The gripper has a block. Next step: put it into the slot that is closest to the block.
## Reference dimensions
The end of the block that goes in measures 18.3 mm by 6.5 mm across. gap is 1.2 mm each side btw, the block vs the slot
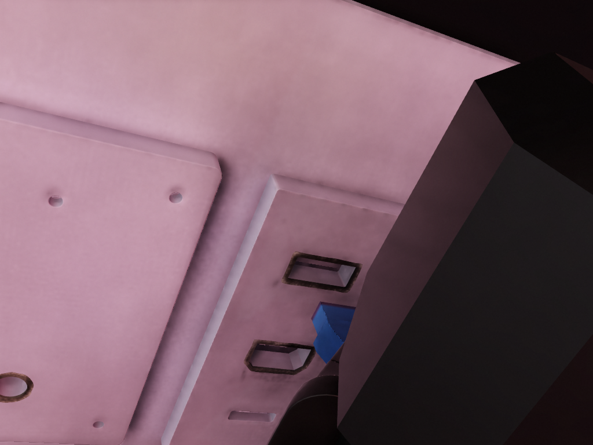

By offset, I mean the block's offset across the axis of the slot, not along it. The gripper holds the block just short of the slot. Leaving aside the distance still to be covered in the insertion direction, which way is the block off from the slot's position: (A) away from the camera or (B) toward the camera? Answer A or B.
A
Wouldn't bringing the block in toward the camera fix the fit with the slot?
Yes
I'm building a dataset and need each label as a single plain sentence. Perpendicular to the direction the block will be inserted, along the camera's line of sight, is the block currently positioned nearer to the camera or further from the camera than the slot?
It is positioned further from the camera.
